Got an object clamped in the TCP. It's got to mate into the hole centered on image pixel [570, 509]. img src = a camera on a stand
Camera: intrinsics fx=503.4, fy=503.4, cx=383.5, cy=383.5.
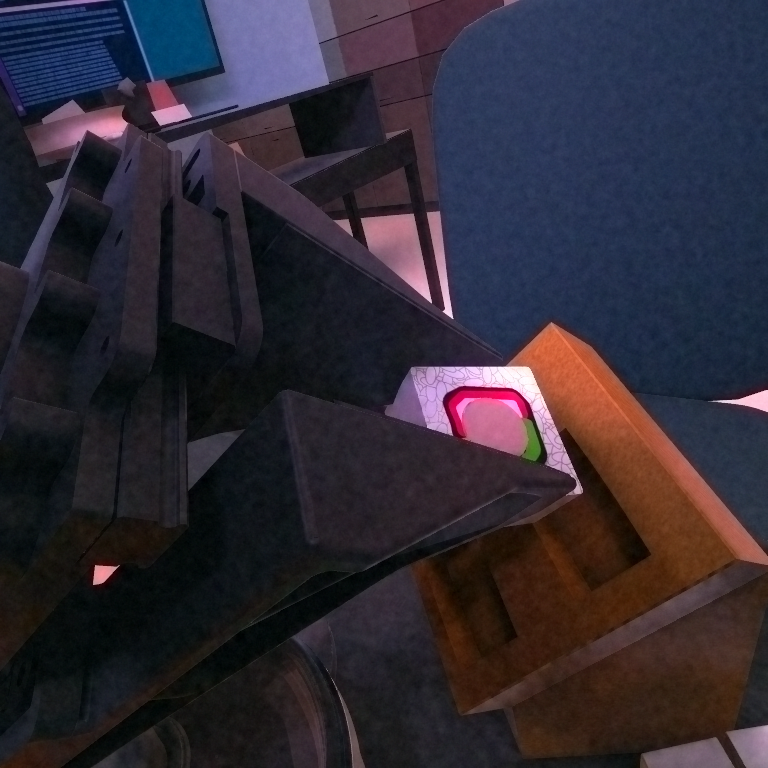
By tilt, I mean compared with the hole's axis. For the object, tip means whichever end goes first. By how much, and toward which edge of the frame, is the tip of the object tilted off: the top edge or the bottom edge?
18° toward the top edge

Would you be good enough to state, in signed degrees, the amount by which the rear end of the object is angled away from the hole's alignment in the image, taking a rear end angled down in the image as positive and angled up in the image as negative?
+18°

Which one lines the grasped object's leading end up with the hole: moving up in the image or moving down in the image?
down

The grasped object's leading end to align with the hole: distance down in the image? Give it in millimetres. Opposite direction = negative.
14.1

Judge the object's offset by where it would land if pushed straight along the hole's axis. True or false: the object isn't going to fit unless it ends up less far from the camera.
True

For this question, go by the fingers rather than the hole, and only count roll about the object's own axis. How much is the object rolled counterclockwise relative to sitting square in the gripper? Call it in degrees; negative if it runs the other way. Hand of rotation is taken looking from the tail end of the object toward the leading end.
-10

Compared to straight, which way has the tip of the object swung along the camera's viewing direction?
Toward the camera

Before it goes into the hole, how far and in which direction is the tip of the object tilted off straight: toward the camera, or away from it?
15° toward the camera

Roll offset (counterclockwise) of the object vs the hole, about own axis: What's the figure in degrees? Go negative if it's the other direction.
-13

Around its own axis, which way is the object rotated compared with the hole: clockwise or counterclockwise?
clockwise
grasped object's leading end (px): (533, 444)
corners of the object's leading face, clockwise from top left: (529, 366), (584, 493), (536, 522), (493, 405)
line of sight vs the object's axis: 52°
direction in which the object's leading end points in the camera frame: [0.93, -0.01, 0.37]
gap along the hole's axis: 8.7 mm
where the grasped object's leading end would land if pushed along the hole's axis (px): (551, 450)
